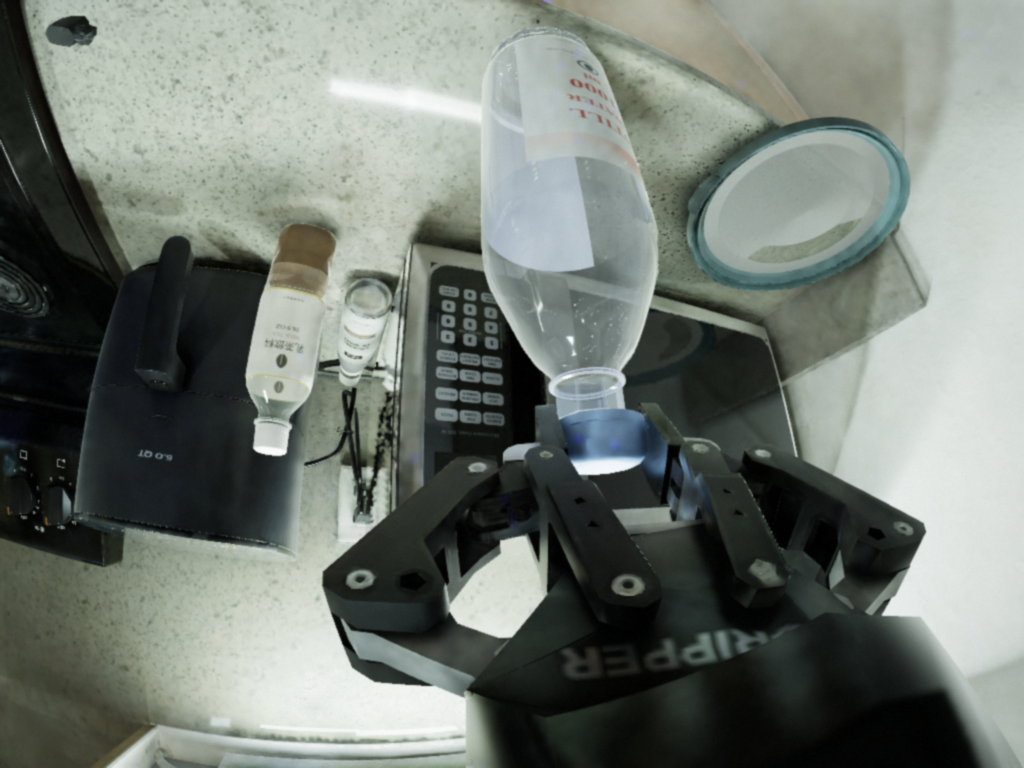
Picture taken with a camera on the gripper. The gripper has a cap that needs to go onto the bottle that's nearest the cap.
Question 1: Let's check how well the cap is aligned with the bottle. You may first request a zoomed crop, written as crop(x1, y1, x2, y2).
crop(540, 360, 680, 500)
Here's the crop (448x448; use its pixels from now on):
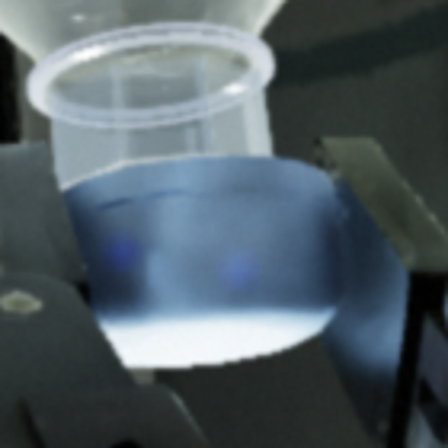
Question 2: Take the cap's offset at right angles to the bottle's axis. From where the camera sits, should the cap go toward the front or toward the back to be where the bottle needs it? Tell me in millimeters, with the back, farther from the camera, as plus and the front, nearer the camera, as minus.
+9.9 mm
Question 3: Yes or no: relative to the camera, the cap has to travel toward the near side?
No
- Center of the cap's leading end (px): (188, 200)
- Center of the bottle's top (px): (165, 192)
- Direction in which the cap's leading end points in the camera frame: [-0.02, -0.92, 0.39]
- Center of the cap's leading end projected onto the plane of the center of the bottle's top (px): (184, 163)
